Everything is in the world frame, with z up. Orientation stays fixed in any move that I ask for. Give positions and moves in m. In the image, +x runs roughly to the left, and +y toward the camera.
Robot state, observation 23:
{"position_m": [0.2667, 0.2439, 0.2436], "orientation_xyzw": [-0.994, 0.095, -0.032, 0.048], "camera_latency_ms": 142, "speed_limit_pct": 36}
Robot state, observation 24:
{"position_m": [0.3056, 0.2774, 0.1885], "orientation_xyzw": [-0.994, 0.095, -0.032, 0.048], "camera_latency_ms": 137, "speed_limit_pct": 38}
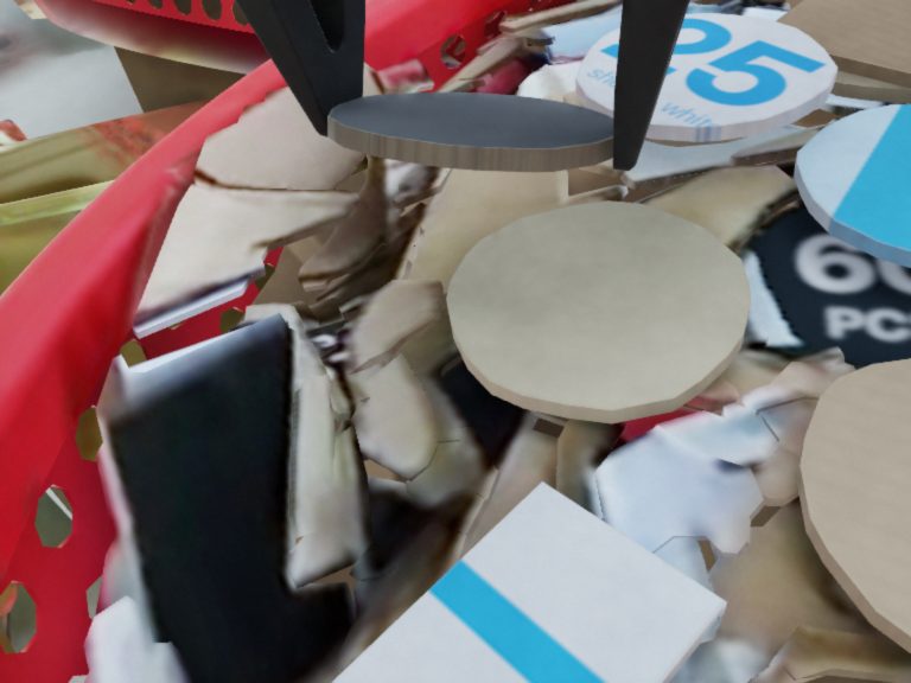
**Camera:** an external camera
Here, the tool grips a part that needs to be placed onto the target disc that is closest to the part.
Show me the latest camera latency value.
137 ms
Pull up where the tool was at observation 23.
[0.2667, 0.2439, 0.2436]
